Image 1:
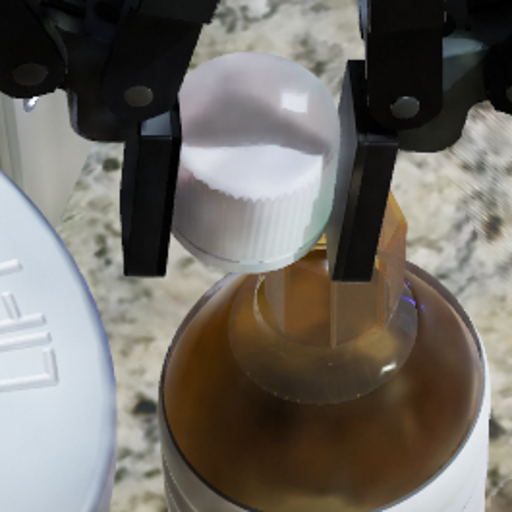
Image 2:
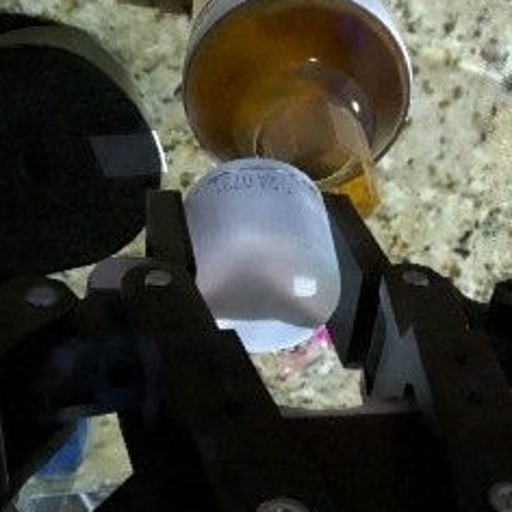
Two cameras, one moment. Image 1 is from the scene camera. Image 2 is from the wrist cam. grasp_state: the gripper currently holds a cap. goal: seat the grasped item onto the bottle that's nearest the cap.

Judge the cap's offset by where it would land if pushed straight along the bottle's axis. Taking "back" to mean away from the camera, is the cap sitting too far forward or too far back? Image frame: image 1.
too far forward
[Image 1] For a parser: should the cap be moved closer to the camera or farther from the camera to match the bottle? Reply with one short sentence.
It should be moved farther from the camera.
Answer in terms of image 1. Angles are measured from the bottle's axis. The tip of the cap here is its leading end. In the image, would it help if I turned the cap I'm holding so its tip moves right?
Yes
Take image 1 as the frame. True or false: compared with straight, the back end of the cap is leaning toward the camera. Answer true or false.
true
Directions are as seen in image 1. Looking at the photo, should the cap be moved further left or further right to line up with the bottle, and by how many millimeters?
Further right, 16 mm
